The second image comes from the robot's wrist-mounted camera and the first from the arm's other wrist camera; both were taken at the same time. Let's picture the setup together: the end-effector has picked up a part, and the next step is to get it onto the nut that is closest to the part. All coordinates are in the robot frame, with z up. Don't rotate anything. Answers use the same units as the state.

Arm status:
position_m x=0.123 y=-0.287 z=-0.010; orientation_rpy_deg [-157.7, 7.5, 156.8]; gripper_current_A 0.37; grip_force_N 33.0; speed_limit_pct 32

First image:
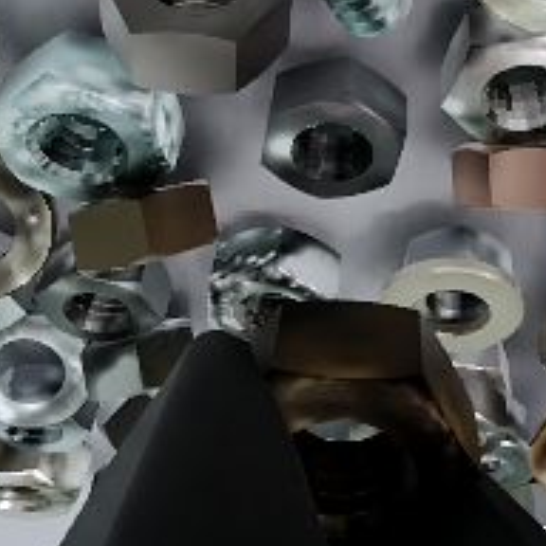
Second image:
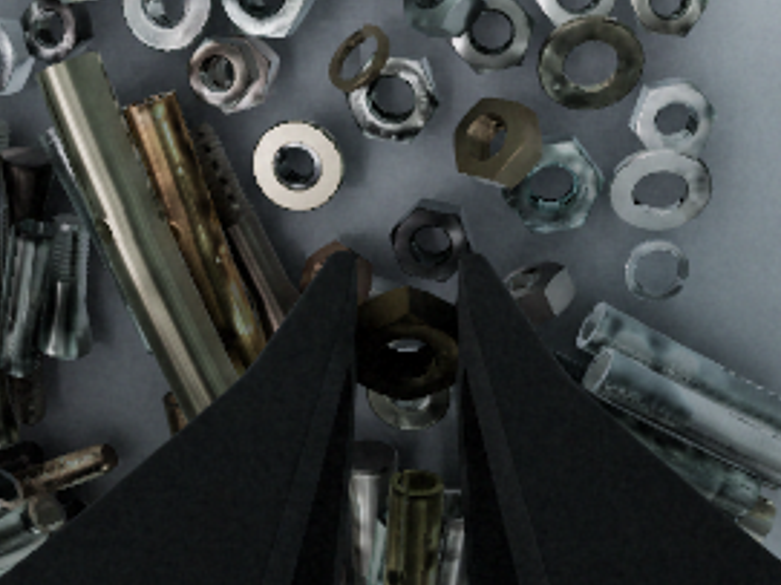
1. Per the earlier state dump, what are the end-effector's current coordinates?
x=0.123 y=-0.287 z=-0.010
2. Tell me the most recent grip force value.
33.0 N
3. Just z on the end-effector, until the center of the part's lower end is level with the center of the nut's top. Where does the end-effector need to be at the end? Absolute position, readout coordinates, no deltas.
x=0.123 y=-0.287 z=-0.034
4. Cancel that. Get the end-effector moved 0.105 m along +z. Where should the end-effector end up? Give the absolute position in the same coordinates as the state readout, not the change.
x=0.123 y=-0.287 z=0.095
